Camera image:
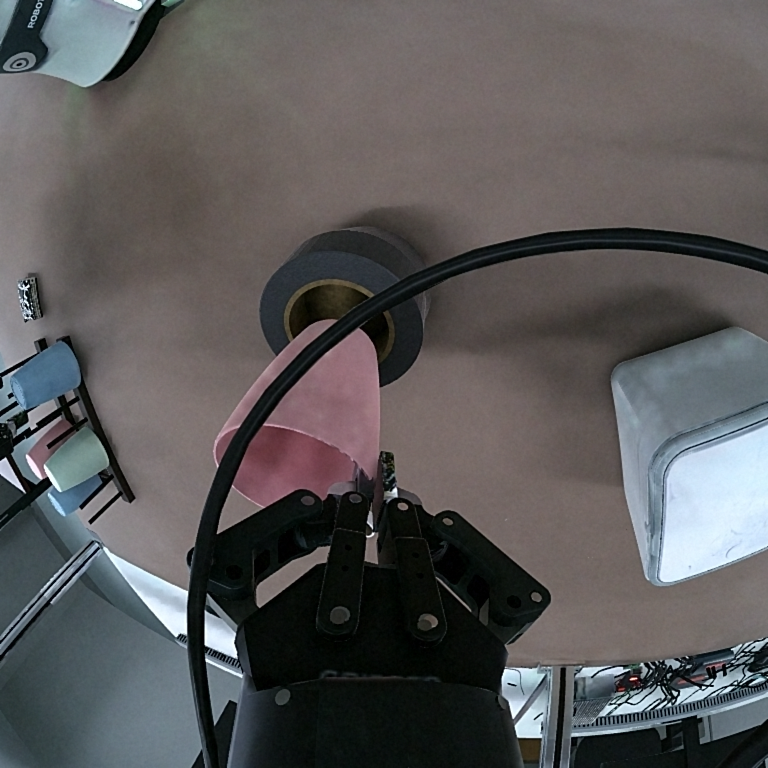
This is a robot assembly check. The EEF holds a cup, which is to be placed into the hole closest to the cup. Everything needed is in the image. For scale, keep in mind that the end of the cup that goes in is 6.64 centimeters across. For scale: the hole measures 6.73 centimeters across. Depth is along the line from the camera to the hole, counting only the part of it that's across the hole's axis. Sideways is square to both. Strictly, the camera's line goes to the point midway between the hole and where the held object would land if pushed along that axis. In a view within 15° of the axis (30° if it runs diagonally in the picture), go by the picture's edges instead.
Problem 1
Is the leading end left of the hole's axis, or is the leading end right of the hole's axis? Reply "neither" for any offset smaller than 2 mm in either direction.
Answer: Right
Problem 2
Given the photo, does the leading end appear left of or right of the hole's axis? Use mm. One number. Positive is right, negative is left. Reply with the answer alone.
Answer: 5.0
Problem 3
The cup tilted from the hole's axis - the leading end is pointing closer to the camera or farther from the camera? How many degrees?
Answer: Farther, 1 degree
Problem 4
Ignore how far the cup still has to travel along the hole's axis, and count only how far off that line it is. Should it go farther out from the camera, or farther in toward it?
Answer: Farther in toward the camera, 14.1 mm.
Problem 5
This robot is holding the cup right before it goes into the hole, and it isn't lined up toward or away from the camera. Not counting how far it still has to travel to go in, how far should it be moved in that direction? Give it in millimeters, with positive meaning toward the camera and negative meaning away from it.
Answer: +14.1 mm
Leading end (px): (337, 352)
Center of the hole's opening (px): (337, 330)
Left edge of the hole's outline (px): (290, 311)
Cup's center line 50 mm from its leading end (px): (318, 403)
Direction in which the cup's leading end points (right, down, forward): [0.13, -0.65, 0.75]
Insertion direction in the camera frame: [0.13, -0.67, 0.73]
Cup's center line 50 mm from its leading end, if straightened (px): (317, 405)
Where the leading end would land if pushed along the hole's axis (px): (338, 348)
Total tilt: 1 degree
